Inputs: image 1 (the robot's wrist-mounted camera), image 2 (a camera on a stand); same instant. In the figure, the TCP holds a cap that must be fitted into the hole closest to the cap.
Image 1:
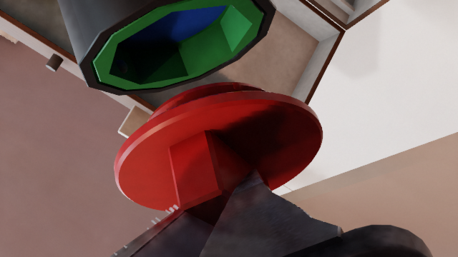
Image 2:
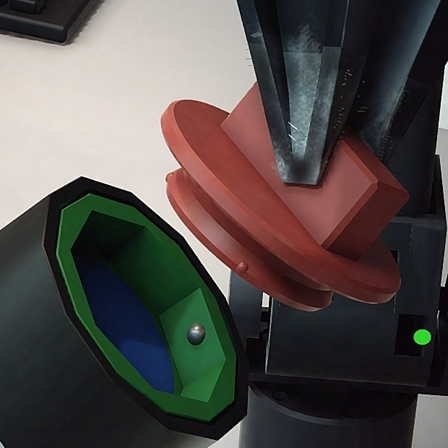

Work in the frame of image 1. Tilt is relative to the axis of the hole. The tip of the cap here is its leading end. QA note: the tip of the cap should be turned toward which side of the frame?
Left

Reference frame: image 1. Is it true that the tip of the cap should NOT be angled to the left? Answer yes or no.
no

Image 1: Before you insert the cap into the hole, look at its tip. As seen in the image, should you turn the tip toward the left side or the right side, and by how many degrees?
The left side, 5 degrees

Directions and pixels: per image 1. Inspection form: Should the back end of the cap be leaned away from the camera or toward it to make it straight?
The back end should be leaned 18° away from the camera.

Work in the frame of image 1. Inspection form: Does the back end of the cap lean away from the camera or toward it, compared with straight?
The back end leans 18° toward the camera.
